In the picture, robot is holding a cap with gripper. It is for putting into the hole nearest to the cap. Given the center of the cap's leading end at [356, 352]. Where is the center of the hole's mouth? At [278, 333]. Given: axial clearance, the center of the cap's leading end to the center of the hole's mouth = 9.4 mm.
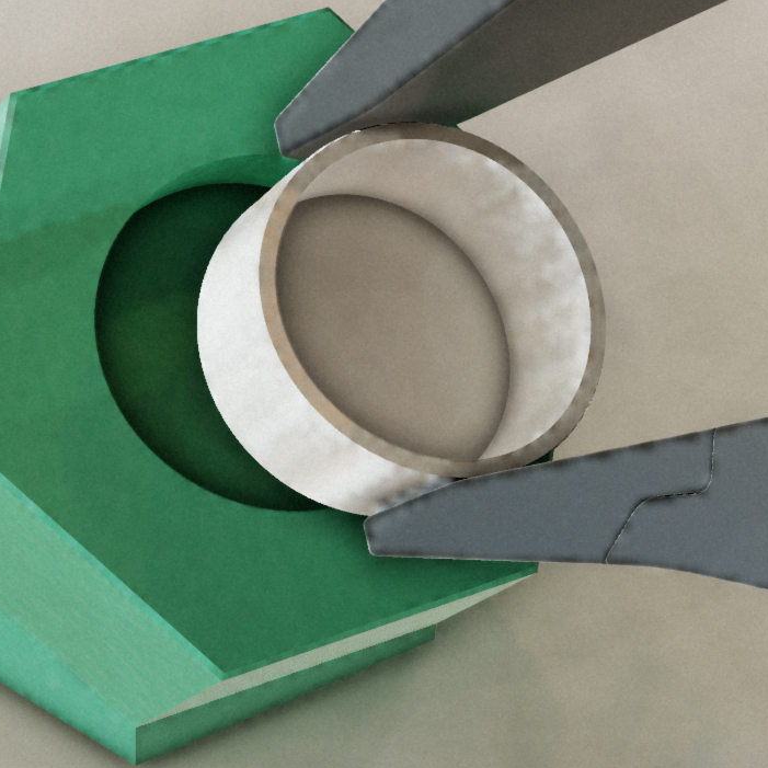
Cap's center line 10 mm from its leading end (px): [397, 325]
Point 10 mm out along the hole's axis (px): [308, 311]
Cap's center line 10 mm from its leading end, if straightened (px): [388, 329]
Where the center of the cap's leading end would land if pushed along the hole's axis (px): [327, 372]
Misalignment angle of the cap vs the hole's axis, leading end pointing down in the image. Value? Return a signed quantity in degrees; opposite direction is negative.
3
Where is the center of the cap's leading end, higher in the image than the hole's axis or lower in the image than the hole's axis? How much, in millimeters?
4 mm lower
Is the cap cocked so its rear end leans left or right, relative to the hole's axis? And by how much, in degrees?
6 degrees right
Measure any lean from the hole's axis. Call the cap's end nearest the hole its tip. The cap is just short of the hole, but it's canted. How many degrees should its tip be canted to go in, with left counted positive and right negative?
-6°
